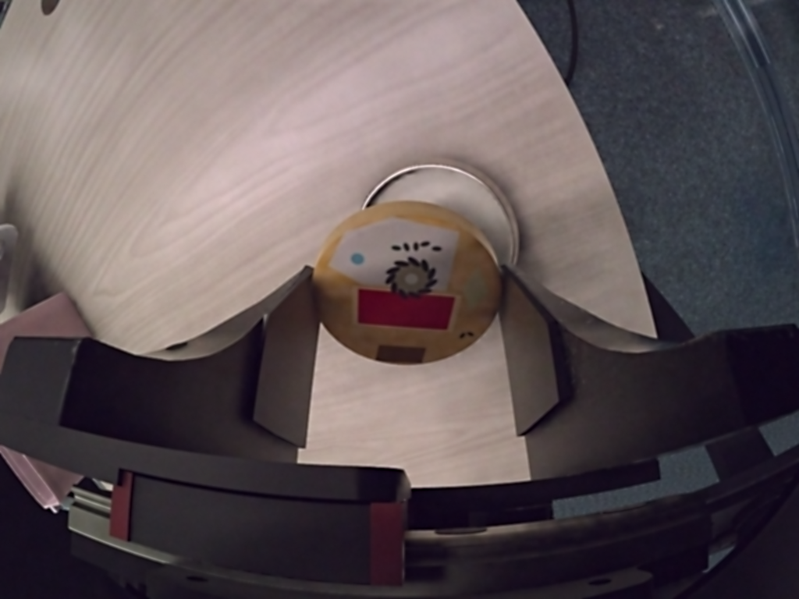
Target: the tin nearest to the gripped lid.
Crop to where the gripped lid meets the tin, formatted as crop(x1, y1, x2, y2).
crop(230, 110, 620, 500)
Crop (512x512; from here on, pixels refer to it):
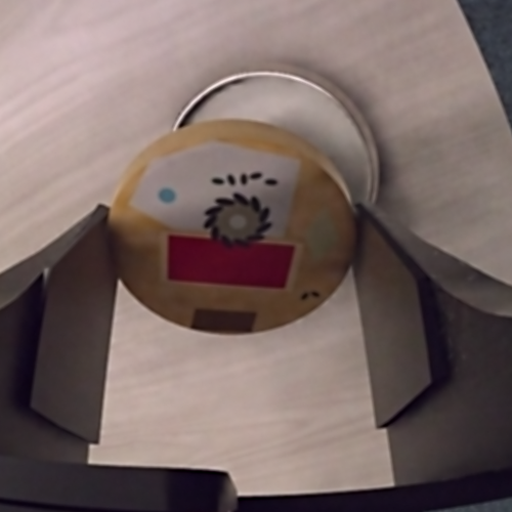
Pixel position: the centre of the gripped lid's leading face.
(231, 230)
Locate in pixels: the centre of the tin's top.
(265, 178)
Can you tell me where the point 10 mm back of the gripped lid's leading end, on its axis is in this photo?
(231, 252)
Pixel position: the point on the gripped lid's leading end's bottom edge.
(230, 316)
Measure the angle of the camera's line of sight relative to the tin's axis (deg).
19.2°
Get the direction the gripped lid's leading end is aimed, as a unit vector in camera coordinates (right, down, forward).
[0.02, -0.62, 0.78]
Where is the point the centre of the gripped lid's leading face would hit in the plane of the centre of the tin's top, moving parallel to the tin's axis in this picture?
(244, 211)
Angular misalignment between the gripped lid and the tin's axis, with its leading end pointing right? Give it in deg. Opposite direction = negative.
-13.4
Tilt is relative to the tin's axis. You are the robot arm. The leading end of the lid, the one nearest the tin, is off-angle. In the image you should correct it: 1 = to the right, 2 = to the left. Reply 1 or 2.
1
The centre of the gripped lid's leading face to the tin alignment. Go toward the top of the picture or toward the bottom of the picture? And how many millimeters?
Up, 11 mm
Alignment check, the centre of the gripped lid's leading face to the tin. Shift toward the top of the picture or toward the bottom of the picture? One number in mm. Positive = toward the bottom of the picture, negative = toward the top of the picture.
-11
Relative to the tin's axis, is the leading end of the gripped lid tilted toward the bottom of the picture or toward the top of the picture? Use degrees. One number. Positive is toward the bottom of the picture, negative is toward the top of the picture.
-14.4
